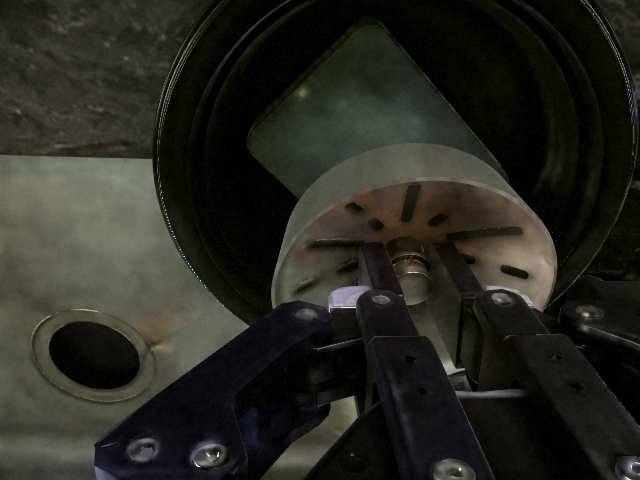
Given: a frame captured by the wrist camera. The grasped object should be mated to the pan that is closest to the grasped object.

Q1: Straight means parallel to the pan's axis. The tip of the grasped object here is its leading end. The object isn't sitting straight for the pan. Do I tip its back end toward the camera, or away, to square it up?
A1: Toward

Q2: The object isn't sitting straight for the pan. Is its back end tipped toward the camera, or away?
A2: Away

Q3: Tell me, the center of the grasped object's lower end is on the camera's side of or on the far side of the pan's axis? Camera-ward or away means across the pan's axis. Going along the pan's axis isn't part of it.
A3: far side

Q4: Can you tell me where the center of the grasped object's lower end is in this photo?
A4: (401, 246)

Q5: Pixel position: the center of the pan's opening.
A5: (390, 195)

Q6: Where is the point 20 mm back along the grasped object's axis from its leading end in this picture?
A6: (410, 288)

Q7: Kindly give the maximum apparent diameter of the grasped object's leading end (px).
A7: 239 px

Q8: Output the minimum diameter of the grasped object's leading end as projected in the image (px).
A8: 180 px

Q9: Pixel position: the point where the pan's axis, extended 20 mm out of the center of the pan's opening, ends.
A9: (395, 221)

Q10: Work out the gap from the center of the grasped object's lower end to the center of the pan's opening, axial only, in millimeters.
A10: 26.1 mm

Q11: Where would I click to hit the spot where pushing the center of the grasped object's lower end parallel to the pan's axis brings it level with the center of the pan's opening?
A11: (394, 210)
